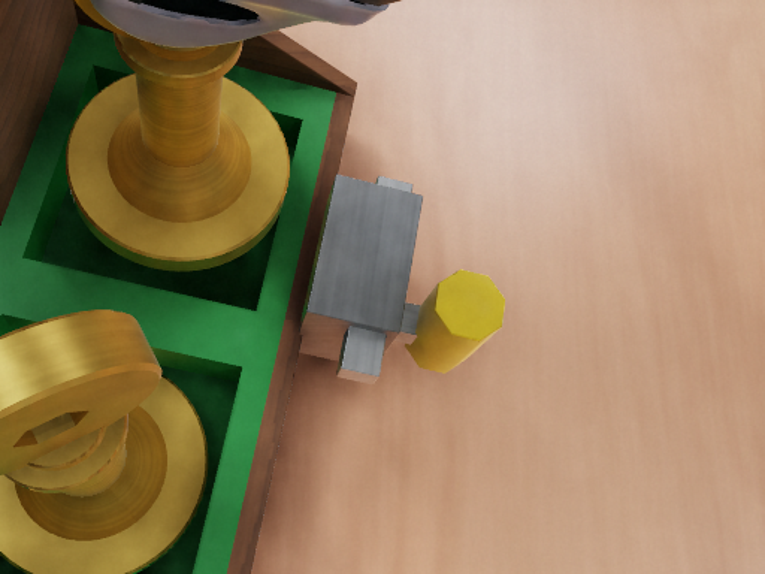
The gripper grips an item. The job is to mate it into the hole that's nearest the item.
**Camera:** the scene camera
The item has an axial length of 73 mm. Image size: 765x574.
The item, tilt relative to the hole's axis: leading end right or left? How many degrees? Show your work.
Leading end at (181, 173)
30 mm back along its center line: (179, 84)
If it were straight, that would be at (176, 84)
The difference has a component of 3.0 px right
At about 6.57 px/mm, that's 3.0 / 6.57 = 0.5 mm
Its back end leans asin(0.5 / 30) = 1° that way, so its leading end points left
Answer: left, 1 degree
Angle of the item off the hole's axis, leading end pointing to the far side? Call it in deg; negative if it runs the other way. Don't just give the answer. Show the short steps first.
If it were straight, the item would be seen about 28° from end-on
It's seen about 28° from end-on
Its back end leans 28 - 28 = 0°
Answer: 0
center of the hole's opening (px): (171, 183)
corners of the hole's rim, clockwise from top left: (92, 63), (304, 118), (257, 312), (20, 258)
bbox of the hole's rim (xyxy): [20, 63, 304, 312]
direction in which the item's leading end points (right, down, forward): [-0.22, 0.34, 0.91]
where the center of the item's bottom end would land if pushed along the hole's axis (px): (181, 183)
